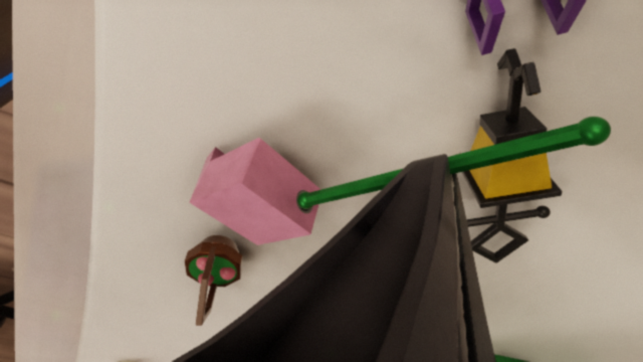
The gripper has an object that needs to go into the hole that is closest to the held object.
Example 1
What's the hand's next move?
Move the object 6.3 mm further from the camera. Then slide it straight in.

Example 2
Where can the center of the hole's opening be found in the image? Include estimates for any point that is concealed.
(305, 201)

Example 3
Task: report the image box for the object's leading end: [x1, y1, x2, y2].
[294, 194, 305, 209]

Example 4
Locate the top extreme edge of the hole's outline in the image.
(302, 192)

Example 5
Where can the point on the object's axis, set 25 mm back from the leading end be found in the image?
(365, 185)

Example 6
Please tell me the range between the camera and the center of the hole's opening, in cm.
12.2 cm

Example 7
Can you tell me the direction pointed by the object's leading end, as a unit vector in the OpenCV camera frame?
[-0.75, 0.21, 0.63]

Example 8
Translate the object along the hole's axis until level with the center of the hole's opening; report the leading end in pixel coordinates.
(291, 204)

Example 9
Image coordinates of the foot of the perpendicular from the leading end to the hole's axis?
(312, 199)
